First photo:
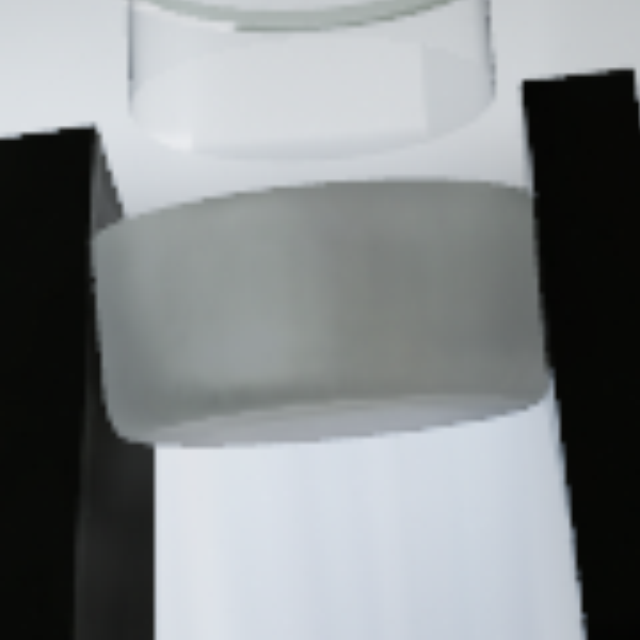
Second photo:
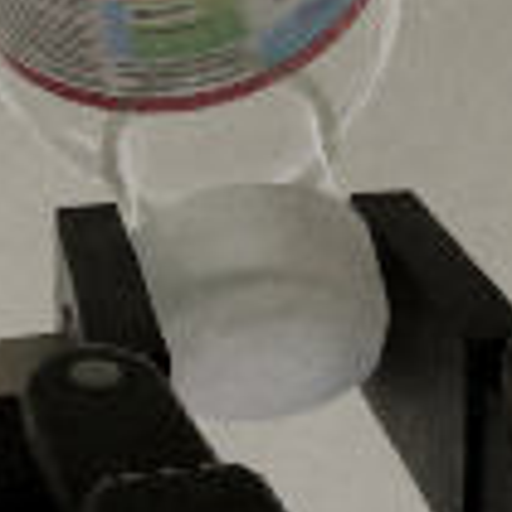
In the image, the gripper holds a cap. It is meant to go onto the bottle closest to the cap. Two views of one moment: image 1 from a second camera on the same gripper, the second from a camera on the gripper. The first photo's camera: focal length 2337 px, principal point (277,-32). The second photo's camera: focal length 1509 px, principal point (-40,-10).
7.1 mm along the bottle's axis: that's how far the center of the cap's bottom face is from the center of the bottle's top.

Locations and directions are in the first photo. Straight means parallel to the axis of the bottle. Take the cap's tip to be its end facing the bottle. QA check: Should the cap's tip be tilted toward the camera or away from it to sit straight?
The tip should be tilted 6.4° away from the camera.

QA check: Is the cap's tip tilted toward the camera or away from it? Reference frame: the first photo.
The tip is tilted 6.4° toward the camera.

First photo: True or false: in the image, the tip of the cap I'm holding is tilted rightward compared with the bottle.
False

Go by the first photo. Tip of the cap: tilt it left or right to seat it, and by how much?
Right by 2.0°

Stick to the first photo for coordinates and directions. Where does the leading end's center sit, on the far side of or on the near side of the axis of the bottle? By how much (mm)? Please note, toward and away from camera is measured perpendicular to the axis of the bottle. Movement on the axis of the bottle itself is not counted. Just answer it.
Far side, 2 mm

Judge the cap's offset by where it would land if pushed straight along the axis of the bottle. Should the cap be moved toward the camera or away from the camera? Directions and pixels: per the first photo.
toward the camera
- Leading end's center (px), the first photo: (317,226)
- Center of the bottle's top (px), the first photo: (312,104)
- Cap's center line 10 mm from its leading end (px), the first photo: (332,392)
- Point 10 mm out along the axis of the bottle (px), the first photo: (322,263)
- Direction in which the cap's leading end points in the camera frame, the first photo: [-0.09, -0.95, 0.28]
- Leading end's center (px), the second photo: (239,266)
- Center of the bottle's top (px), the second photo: (233,207)
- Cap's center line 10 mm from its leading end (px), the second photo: (257,342)
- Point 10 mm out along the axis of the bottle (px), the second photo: (249,271)
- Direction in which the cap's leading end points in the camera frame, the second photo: [-0.04, -0.65, 0.76]
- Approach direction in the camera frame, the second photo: [-0.02, -0.56, 0.83]
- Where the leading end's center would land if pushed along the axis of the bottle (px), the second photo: (228,221)
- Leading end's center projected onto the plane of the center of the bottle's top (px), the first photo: (311,116)
